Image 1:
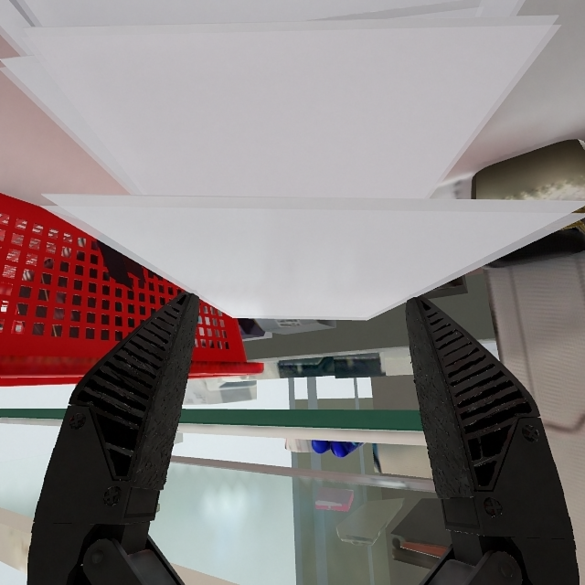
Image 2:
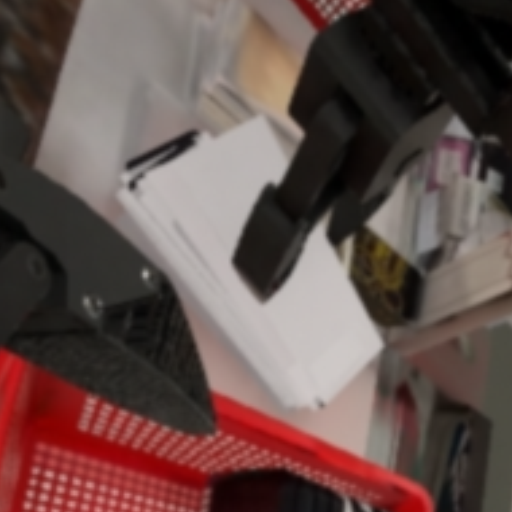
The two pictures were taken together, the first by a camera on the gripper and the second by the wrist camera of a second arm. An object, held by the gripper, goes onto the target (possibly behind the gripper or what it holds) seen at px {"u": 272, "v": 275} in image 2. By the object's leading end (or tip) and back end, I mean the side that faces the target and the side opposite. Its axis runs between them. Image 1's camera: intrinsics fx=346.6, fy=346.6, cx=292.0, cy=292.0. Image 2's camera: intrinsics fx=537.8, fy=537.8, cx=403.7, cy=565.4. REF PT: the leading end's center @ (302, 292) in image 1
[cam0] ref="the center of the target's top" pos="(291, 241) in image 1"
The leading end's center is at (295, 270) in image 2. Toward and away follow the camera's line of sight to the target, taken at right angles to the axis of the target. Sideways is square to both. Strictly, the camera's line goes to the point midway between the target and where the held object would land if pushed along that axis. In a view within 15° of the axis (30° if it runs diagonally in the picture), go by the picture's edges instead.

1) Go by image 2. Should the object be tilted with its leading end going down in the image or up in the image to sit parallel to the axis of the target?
Down
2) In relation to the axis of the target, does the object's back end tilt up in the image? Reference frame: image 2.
No
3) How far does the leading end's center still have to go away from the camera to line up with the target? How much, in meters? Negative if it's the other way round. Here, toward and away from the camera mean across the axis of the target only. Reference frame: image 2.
-0.004
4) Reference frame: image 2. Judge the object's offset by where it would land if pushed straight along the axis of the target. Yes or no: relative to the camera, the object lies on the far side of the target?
Yes
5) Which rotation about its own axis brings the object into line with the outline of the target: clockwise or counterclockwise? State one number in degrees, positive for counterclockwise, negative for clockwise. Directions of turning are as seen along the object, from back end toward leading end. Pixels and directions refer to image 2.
-1
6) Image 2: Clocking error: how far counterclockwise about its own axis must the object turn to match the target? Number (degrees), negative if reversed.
-1
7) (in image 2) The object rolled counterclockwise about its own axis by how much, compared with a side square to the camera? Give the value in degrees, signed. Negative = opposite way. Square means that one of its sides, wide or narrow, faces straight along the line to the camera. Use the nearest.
6
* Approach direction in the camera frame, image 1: [-0.04, -0.97, 0.25]
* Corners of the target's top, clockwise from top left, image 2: (144, 171), (233, 131), (365, 350), (307, 406)
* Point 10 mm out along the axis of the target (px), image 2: (279, 270)
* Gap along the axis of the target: 0.020 m
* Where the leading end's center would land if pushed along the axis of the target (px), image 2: (280, 280)
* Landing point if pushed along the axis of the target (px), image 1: (300, 246)
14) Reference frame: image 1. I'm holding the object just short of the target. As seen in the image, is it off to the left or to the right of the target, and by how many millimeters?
To the right, 4 mm
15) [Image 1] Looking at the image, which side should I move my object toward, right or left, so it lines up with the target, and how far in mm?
Left, 4 mm
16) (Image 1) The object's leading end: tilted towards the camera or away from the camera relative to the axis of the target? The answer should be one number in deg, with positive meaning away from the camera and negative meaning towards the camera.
-4
